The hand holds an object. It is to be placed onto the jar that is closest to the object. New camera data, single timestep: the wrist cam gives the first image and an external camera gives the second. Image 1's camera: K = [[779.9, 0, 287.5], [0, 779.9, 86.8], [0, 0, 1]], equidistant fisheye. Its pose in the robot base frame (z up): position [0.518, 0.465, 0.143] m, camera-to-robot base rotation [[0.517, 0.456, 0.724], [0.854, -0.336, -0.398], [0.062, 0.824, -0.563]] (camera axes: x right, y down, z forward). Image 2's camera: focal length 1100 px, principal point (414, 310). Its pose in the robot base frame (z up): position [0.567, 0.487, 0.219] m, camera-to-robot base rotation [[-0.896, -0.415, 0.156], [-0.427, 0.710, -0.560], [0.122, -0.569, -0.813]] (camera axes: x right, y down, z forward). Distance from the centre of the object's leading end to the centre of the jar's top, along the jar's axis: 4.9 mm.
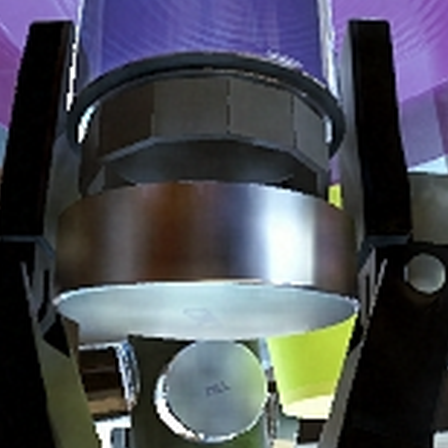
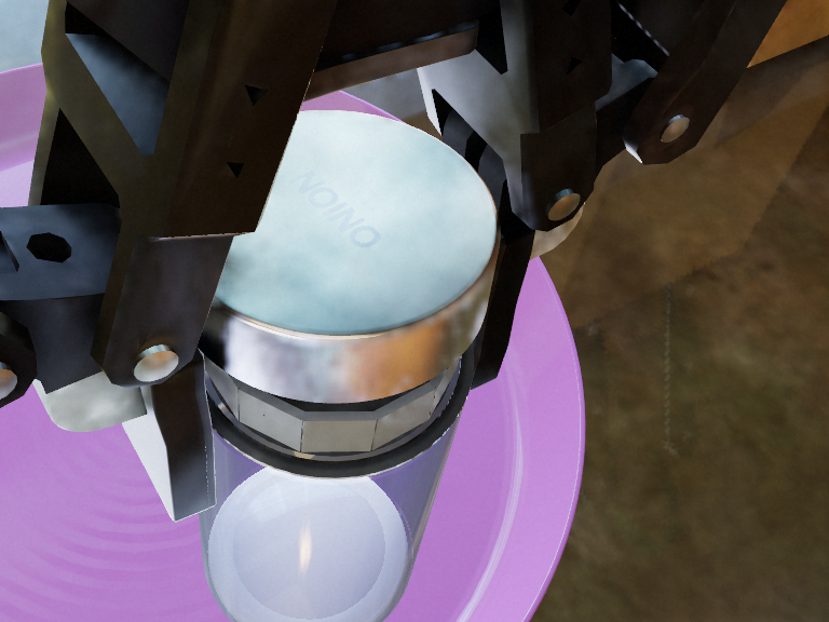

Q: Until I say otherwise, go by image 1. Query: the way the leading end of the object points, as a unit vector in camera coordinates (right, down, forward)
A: [-0.03, -0.89, 0.46]

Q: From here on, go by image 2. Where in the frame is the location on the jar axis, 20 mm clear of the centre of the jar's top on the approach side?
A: (345, 216)

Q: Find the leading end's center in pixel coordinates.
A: (332, 278)

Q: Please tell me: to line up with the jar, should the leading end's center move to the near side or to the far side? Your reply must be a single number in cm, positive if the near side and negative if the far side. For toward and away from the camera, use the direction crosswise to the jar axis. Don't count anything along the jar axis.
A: 0.13

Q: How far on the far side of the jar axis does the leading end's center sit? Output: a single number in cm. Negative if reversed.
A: 0.13

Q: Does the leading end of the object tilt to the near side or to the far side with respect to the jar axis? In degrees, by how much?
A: 7° to the near side

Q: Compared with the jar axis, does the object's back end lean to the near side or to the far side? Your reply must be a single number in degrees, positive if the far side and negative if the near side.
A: 7

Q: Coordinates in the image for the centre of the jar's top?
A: (335, 307)

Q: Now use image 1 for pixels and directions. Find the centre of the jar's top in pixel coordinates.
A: (206, 198)

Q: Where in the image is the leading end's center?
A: (206, 233)

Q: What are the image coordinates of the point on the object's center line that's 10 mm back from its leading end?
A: (206, 299)

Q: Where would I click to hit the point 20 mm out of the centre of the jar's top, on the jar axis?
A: (208, 328)

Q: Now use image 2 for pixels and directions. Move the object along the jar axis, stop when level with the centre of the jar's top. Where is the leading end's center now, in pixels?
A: (330, 298)

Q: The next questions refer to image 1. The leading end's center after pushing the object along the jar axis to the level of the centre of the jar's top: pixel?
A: (206, 202)

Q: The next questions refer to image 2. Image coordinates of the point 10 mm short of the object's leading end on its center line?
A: (334, 226)
